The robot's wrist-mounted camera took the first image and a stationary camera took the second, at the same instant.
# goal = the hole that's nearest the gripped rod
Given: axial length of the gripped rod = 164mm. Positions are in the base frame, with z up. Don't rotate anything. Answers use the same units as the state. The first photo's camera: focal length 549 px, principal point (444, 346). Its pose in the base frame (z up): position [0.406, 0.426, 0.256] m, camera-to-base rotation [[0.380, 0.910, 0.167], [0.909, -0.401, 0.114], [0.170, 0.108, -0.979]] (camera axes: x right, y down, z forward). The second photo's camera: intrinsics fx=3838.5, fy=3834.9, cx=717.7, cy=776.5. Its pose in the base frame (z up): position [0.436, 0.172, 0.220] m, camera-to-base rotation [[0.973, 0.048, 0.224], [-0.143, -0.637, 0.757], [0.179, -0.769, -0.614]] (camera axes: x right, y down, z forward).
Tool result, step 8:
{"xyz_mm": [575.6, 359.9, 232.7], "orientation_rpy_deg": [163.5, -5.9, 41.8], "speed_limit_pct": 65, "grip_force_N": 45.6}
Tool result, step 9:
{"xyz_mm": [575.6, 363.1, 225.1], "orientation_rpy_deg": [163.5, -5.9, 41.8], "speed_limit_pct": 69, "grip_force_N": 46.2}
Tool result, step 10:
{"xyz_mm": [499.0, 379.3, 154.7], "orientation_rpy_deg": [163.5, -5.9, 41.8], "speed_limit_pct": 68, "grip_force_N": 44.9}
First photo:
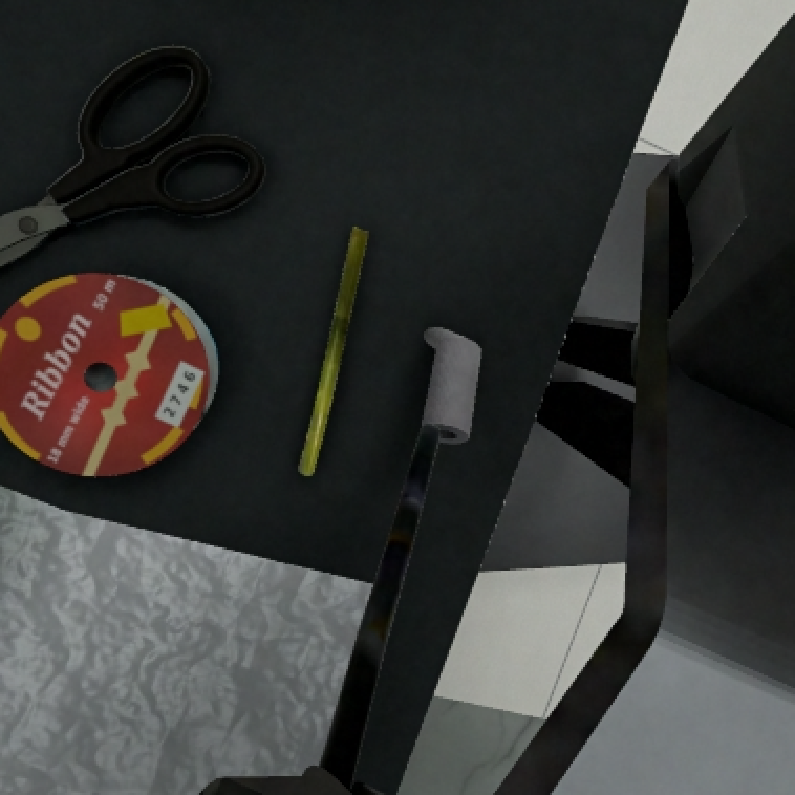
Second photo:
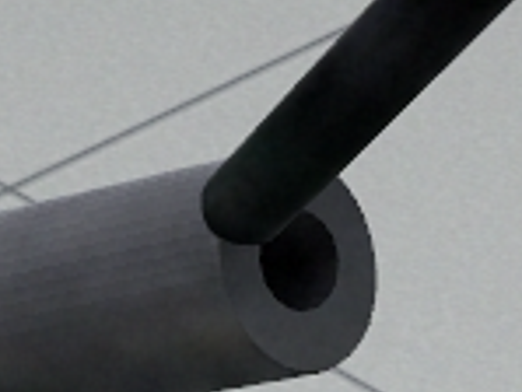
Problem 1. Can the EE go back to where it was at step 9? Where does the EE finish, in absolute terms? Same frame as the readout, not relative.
[575.6, 363.1, 225.1]

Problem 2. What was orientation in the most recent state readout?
[163.5, -5.9, 41.8]
